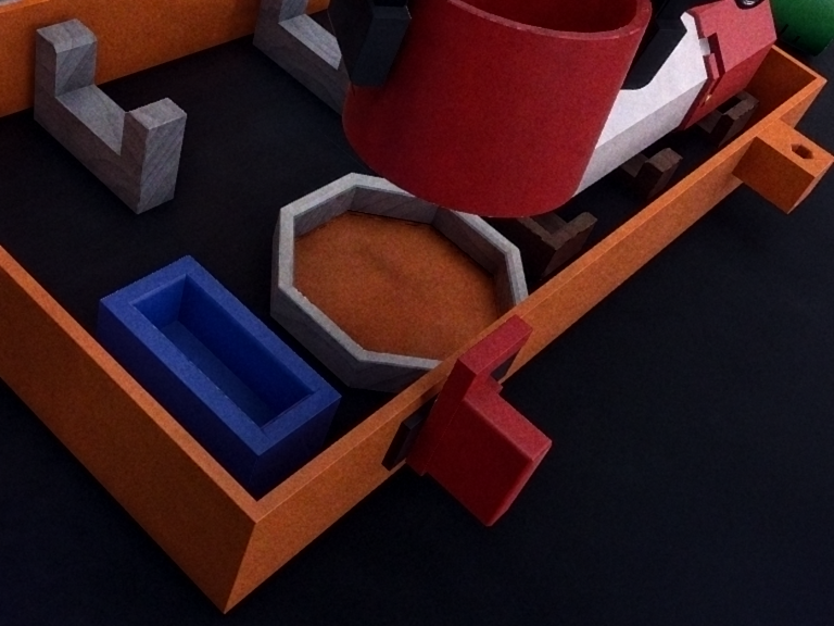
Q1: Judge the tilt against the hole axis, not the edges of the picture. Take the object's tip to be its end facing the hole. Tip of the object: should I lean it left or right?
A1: Left.
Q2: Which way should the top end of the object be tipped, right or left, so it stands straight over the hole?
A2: It should be tipped right.
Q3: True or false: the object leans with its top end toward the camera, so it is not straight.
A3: False
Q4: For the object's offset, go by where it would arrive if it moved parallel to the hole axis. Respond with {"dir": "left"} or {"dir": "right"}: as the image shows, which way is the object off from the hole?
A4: {"dir": "right"}
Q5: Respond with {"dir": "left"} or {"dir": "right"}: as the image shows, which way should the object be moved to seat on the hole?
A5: {"dir": "left"}
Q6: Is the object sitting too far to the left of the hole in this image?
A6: No
